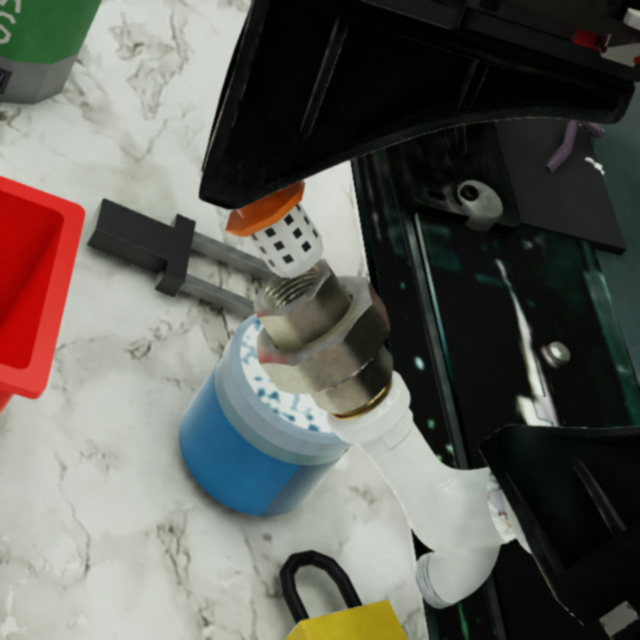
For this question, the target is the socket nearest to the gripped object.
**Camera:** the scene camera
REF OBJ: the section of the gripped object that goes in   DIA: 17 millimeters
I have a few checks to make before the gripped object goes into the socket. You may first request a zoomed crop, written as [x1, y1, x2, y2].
[200, 150, 380, 330]
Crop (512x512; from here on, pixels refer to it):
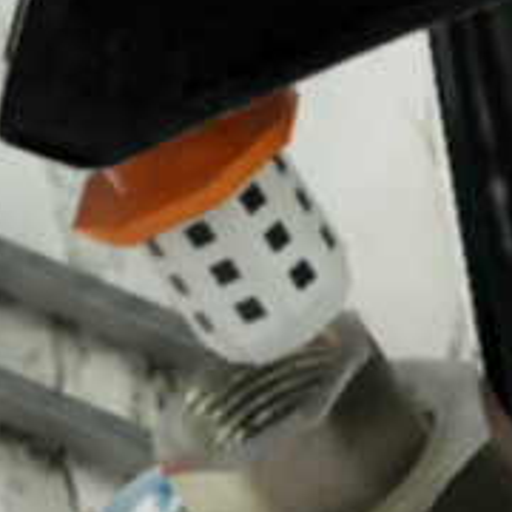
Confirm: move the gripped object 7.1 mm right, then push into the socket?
Not yet. That move goes the wrong way. Swing the gripped object's tail end 4 degrees closer to the camera, pivoting on its leading end. Shift the gripped object 7.1 mm left. Then slide it straight in.
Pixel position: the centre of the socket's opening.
(255, 386)
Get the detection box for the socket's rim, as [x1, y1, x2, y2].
[178, 326, 332, 447]
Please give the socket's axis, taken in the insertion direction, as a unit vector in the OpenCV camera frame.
[0.50, 0.73, 0.47]
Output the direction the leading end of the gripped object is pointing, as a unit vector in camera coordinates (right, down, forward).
[0.51, 0.76, 0.41]
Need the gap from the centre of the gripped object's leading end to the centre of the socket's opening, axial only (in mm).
3.7
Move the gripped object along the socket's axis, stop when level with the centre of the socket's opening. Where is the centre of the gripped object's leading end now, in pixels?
(310, 348)
